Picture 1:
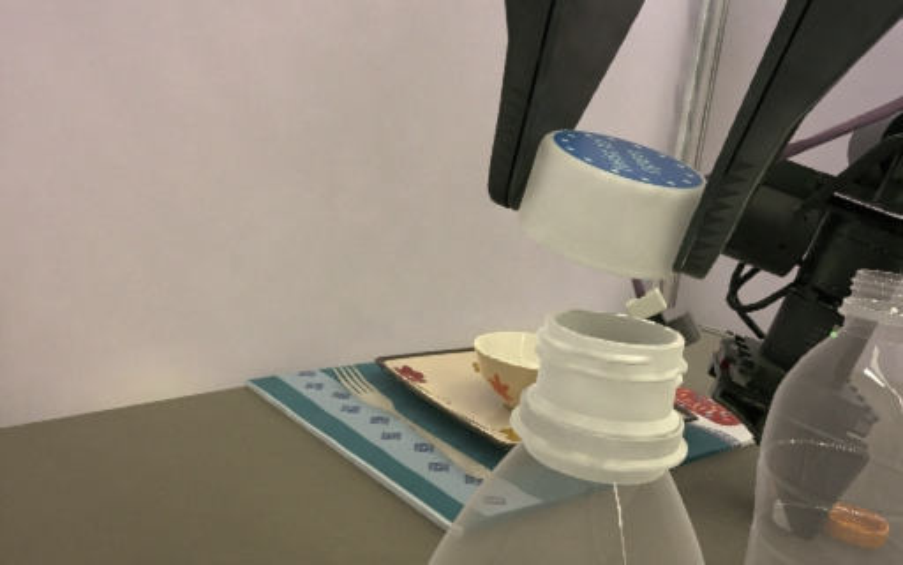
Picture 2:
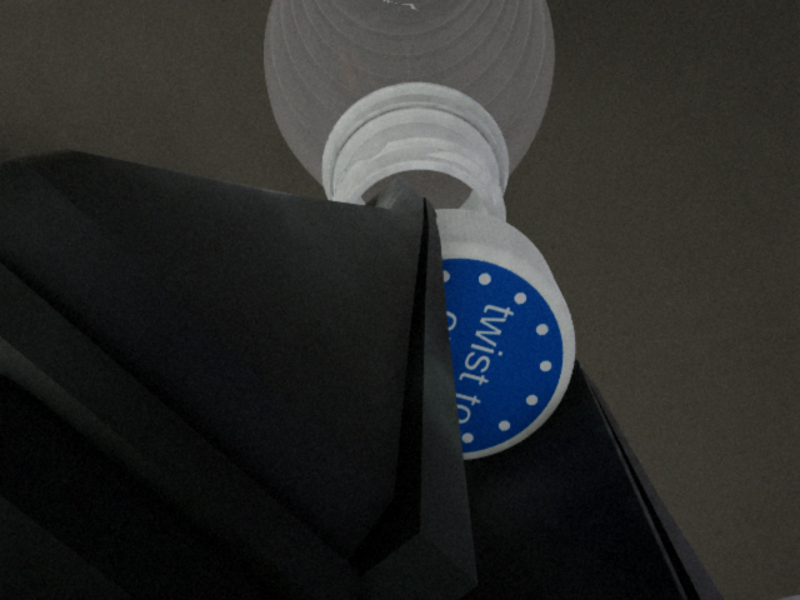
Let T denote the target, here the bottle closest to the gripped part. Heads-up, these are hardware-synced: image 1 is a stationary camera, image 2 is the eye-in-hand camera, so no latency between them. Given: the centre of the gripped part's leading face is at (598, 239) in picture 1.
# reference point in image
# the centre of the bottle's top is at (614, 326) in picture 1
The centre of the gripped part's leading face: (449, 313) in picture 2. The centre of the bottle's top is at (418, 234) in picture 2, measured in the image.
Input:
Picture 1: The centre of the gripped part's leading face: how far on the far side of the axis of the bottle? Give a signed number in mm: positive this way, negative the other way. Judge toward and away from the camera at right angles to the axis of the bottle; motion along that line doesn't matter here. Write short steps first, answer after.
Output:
Picture 1: leading end at (598, 239), bottle at (614, 326)
Picture 2: leading end at (449, 313), bottle at (418, 234)
Let g be the gap along the axis, d the offset away from picture 1's camera, and s the offset to the right in picture 1
s ≈ -5.2 mm
In picture 1 it looks 14.9 mm out along the axis: 0.97 g + 0.23 d = 14.9
In picture 2 it looks 3.4 mm across the axis (right is positive): -0.64 d - 0.76 s = 3.4
Solving: g = 15.2 mm, d = 0.9 mm
Answer: 0.9
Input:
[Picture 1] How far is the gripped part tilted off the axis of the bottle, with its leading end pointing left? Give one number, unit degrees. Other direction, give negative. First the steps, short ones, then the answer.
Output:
Leading end at (598, 239)
10 mm back along its center line: (616, 187)
If it were straight, that would be at (606, 183)
The difference has a component of 10.3 px right
At about 5.81 px/mm, that's 10.3 / 5.81 = 1.8 mm
Its tail end leans asin(1.8 / 10) = 10° that way, so its leading end points left
Answer: 10
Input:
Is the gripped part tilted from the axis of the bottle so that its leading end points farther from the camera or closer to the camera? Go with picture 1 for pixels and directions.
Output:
farther
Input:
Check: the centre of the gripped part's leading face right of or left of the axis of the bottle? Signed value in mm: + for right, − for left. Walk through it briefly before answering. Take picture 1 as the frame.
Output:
Leading end at (598, 239), bottle at (614, 326)
Gap along the axis ≈ 15.1 mm
Pushed straight on, it lands at (586, 320)
Its miss has a component of 29.0 px left
Scale that way ≈ 5.6 px/mm
Offset = 29.0 / 5.6 = 5.2 mm
Answer: -5.2
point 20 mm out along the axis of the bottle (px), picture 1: (632, 216)
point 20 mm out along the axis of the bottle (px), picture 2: (425, 314)
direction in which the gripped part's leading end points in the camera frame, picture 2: [0.00, -0.35, 0.94]
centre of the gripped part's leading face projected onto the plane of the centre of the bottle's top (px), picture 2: (442, 255)
